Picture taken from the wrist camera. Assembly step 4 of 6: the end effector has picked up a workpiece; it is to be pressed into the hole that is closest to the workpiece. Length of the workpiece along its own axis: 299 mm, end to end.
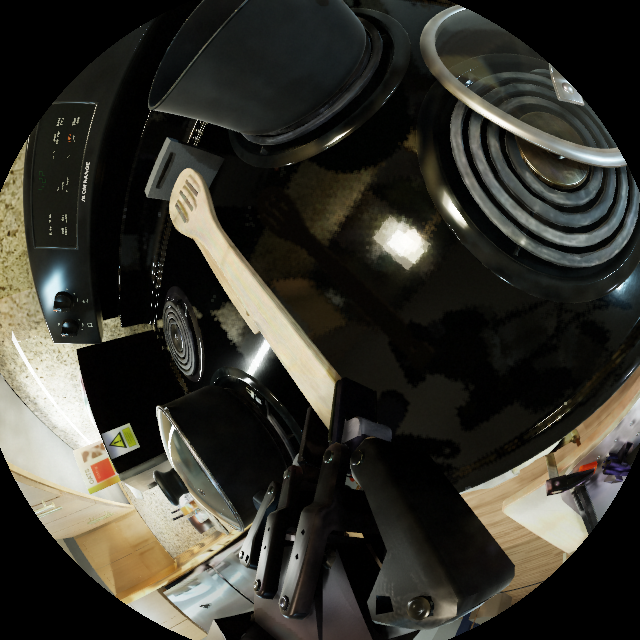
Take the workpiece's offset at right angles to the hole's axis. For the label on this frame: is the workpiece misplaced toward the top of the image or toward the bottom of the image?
Bottom

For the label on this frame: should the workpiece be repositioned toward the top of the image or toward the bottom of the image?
Top

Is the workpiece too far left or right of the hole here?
right
